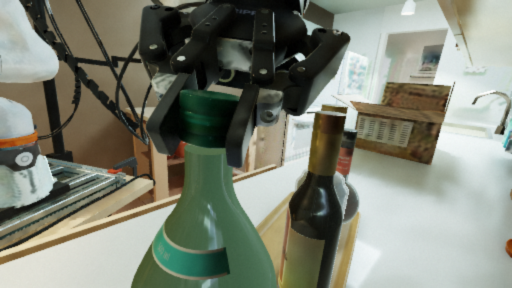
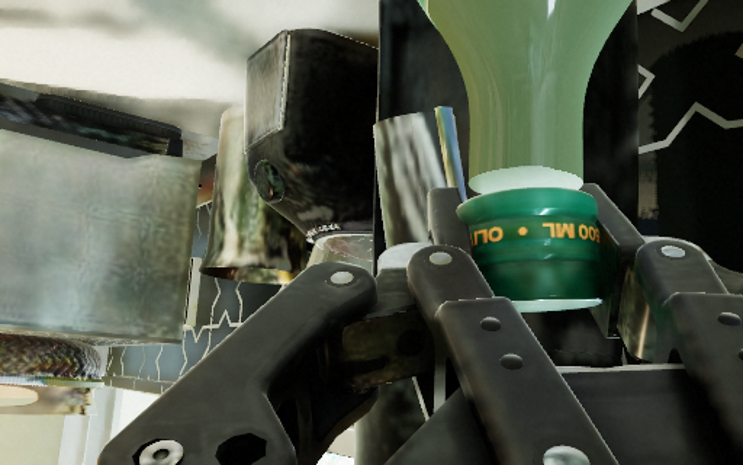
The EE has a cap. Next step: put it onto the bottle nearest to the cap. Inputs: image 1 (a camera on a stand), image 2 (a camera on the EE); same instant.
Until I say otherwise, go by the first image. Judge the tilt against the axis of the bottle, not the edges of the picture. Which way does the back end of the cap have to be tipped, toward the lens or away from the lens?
Away from the lens
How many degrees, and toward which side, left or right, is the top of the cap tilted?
4 degrees, right
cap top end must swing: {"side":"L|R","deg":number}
{"side":"L","deg":4}
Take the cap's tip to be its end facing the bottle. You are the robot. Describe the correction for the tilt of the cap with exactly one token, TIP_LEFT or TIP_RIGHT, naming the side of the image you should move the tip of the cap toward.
TIP_RIGHT
